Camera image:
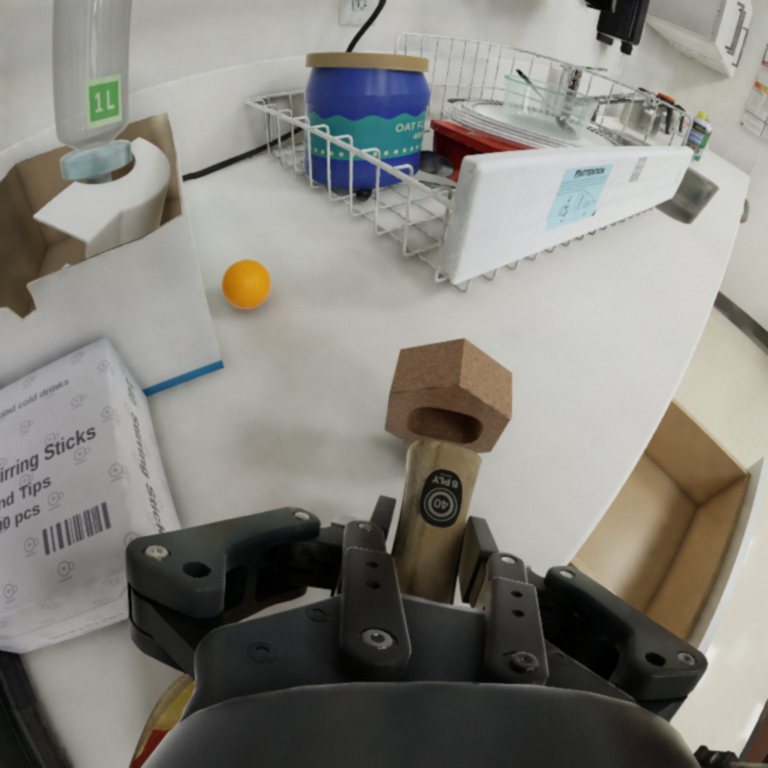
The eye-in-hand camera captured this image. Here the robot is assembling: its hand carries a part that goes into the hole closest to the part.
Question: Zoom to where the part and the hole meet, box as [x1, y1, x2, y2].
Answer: [280, 340, 610, 670]
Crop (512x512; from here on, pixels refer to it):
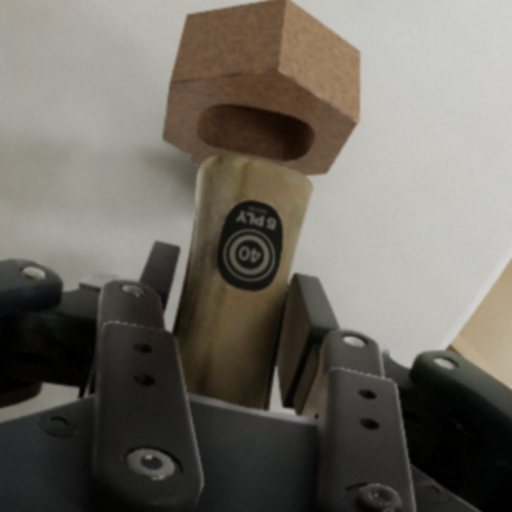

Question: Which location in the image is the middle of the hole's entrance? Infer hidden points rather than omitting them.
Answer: (255, 132)

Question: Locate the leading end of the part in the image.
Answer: (255, 181)

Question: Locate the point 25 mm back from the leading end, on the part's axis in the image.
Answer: (240, 253)

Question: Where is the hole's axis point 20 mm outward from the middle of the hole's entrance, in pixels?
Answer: (246, 191)

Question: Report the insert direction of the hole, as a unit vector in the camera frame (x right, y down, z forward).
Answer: [0.21, -0.77, 0.60]

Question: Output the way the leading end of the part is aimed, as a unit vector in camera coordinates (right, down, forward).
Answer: [0.25, -0.67, 0.69]

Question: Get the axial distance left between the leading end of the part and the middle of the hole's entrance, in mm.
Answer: 14

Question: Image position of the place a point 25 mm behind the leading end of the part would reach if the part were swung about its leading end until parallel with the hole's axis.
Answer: (243, 259)

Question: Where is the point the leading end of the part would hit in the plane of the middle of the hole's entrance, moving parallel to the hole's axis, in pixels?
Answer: (261, 142)

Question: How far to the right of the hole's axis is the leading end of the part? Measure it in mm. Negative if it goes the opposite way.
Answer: 2

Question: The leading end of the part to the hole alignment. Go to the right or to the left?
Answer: Left

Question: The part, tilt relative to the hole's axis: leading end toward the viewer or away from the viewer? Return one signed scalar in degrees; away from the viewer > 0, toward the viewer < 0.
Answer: 8

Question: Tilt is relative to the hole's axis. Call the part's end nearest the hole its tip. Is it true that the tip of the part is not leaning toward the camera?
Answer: Yes

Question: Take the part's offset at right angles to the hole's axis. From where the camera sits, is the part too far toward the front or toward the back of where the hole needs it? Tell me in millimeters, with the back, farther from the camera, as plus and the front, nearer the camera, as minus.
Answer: +5 mm

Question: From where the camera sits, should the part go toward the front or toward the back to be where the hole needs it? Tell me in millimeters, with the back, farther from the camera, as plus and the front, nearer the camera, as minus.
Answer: -5 mm

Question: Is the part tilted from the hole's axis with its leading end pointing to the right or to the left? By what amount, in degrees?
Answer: 2 degrees right
